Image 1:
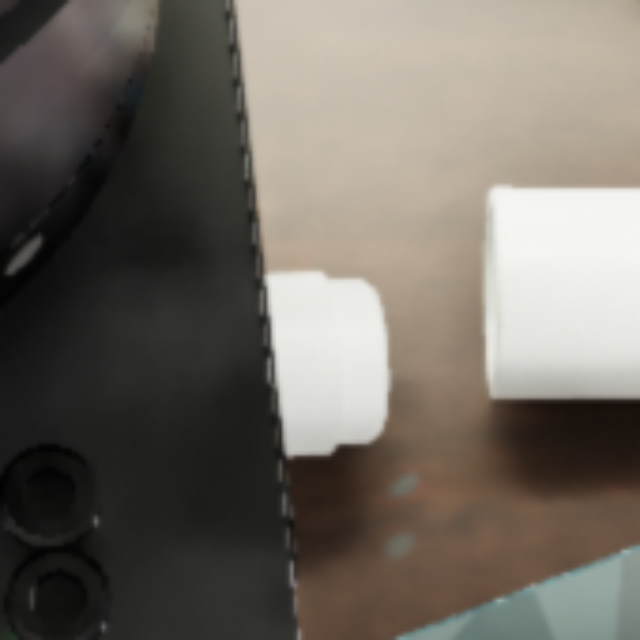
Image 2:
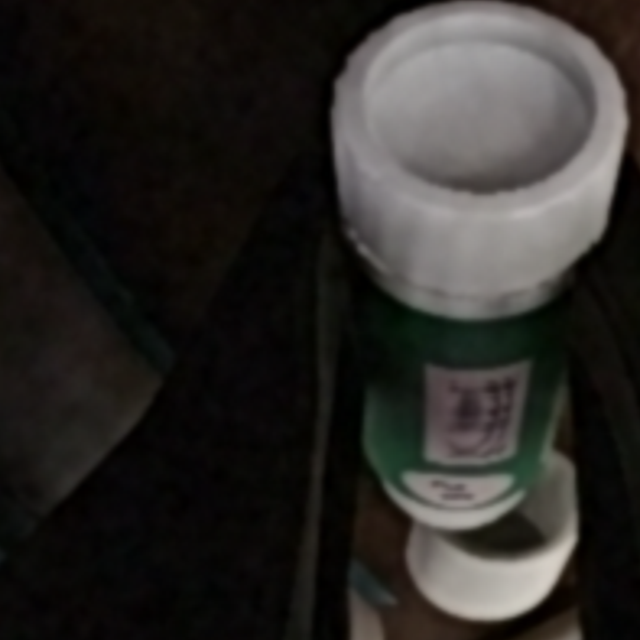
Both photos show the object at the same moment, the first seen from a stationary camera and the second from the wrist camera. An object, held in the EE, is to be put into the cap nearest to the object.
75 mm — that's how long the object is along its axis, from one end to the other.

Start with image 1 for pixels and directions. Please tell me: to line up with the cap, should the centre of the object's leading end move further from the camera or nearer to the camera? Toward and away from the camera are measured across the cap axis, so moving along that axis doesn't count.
Further

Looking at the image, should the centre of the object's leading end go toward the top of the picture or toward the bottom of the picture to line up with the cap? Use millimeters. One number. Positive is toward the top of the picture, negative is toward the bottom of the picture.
6.0

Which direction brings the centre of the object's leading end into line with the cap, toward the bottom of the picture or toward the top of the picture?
Up

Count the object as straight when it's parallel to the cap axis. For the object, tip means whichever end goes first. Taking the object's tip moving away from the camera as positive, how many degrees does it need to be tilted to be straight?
-10°

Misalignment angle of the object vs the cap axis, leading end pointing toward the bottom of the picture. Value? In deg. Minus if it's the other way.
-3
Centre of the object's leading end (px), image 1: (373, 360)
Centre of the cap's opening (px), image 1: (490, 293)
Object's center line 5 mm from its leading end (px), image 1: (319, 363)
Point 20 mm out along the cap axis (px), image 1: (272, 294)
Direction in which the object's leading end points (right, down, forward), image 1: [0.97, -0.05, 0.25]
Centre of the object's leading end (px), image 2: (454, 472)
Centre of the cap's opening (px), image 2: (504, 495)
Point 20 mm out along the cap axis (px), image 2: (530, 419)
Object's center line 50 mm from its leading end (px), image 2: (468, 278)
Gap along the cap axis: 10.9 mm
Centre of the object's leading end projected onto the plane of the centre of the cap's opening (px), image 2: (444, 510)
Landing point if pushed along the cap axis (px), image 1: (493, 359)
